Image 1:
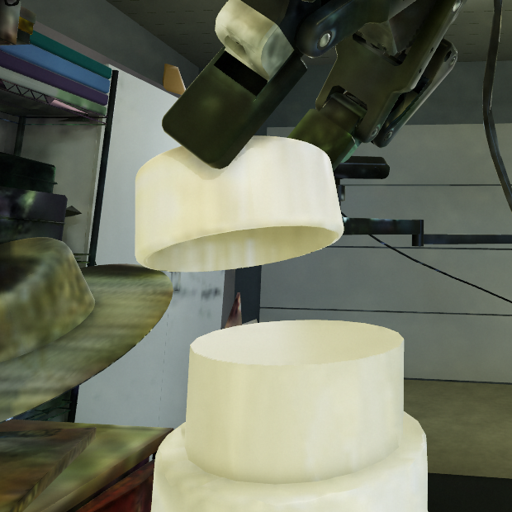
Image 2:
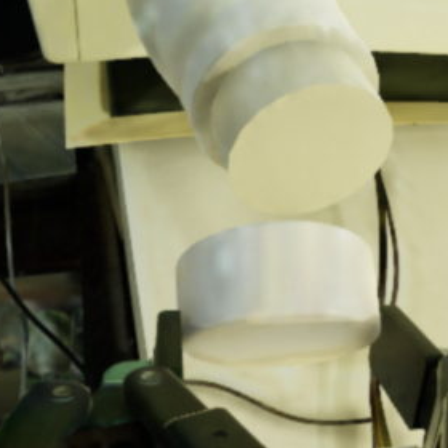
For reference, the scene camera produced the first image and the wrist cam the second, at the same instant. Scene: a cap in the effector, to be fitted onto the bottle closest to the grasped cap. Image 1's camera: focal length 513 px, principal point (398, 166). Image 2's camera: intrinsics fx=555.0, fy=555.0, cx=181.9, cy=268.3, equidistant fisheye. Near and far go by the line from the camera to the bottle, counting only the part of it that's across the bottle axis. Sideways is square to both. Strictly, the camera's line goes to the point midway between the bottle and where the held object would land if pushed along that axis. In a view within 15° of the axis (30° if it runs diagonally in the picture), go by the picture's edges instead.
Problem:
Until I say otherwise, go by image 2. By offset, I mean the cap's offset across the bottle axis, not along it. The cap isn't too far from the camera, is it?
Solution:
Yes, it is.

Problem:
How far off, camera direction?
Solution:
15.2 mm too far from the camera.

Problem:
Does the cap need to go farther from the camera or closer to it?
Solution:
Closer to the camera, by 15.2 mm.

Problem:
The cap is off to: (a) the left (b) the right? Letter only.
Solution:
a

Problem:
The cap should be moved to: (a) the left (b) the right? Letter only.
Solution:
b

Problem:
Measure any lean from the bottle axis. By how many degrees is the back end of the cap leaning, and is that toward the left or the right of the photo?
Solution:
14°, toward the left.

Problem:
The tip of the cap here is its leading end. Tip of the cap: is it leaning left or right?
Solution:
Right.

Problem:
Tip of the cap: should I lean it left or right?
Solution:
Left.

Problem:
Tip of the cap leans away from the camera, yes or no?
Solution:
No

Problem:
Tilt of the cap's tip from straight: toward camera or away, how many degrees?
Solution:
Toward, 8°

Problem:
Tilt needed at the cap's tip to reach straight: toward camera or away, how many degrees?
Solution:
Away, 8°
